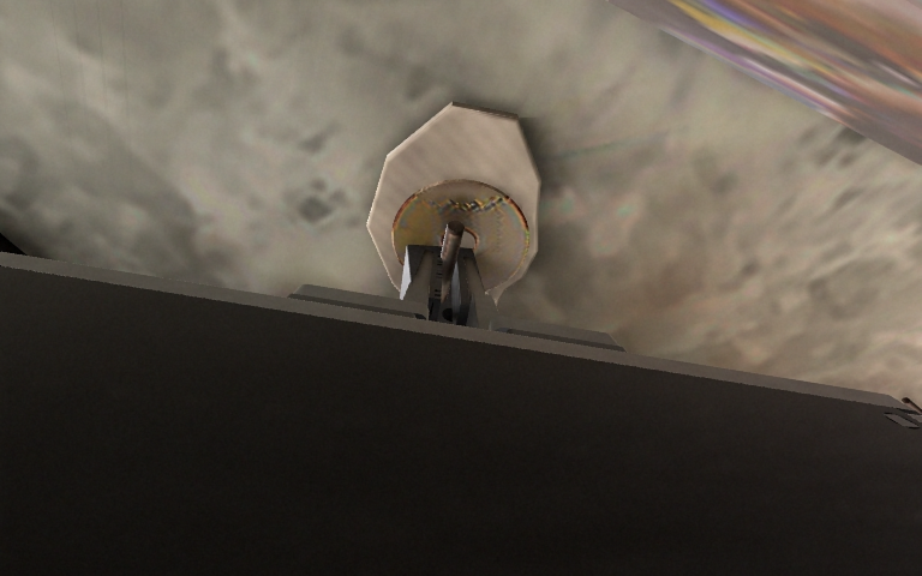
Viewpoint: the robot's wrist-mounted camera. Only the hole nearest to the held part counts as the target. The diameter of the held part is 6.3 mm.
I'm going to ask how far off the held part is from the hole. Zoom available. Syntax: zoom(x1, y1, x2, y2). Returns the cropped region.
zoom(370, 230, 500, 360)
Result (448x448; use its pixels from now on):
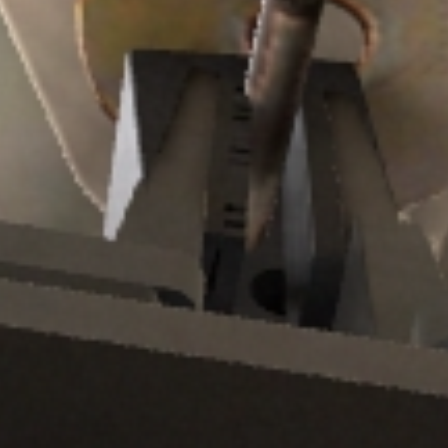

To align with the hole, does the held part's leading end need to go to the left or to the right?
Right

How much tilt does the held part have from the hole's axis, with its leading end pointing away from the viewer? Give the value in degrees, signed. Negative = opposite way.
11.8

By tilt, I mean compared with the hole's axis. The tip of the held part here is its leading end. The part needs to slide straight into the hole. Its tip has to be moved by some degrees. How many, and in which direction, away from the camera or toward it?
11.8 degrees, toward the camera.

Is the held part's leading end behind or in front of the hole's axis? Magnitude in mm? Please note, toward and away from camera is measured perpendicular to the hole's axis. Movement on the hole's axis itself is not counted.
Behind, 2.9 mm

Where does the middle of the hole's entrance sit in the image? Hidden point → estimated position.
(284, 292)

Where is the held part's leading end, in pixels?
(242, 231)

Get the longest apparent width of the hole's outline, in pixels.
69 px

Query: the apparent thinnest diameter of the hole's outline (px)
46 px

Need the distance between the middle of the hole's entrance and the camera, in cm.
20.1 cm

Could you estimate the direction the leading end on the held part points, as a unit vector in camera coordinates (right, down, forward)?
[-0.17, 0.61, 0.78]

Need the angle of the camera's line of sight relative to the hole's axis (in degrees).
47.3°

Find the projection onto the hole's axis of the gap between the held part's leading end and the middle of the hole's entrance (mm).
5.8 mm

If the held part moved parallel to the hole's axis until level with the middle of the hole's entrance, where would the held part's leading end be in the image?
(235, 265)
